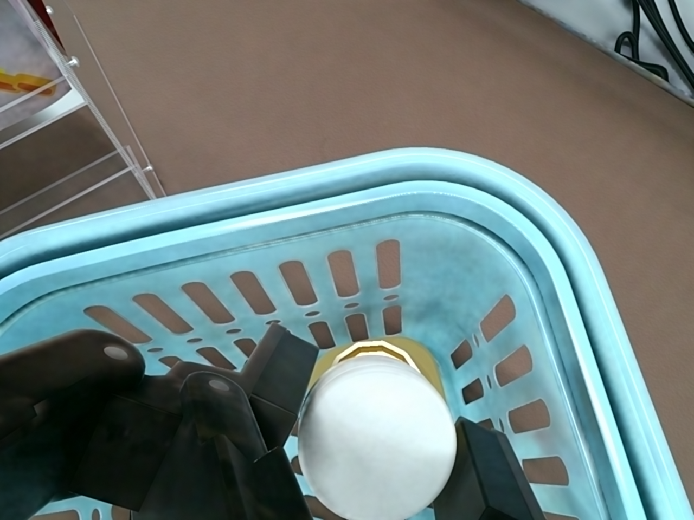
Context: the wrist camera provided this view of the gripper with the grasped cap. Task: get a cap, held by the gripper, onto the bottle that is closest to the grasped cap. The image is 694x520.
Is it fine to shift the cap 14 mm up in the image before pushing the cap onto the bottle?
No. Tilt the cap's top 6.4 degrees left and 16.3 degrees up in the image, pivoting on its lower end. Then make that move, and push it straight on.

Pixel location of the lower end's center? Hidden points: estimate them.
[371, 428]

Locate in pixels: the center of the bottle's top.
[373, 389]

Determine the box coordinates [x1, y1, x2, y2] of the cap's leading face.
[298, 354, 444, 502]

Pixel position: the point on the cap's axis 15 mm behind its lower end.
[377, 443]

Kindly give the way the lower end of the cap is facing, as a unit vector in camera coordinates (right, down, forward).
[-0.04, 0.04, 1.00]

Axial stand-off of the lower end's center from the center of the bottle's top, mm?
Can't tell exactly from nearly end-on: probably 19 to 40 mm. A side view would settle it.

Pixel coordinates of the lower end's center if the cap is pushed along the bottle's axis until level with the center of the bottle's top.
[375, 433]

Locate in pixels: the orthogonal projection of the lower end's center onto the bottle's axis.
[369, 375]

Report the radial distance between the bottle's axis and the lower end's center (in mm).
14 mm
